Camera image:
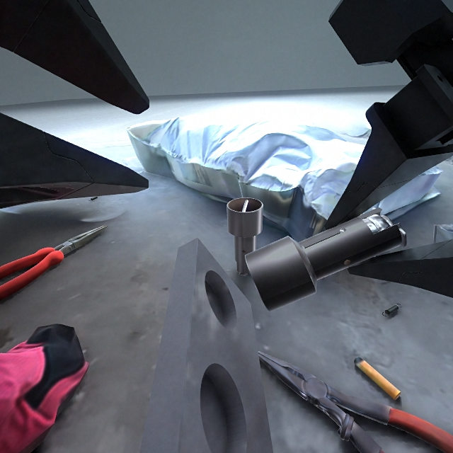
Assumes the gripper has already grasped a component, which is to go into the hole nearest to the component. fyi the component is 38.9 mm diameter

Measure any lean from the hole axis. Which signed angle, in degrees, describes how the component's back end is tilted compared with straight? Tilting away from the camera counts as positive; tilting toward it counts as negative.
+8°
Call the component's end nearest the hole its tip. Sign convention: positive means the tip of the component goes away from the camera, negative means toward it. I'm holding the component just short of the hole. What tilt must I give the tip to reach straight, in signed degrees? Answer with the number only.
8
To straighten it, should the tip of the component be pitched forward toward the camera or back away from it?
The tip should be pitched back away from the camera.
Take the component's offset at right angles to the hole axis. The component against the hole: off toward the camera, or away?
away
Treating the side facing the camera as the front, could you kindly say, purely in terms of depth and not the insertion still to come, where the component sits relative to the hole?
Behind it
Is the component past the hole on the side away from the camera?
Yes
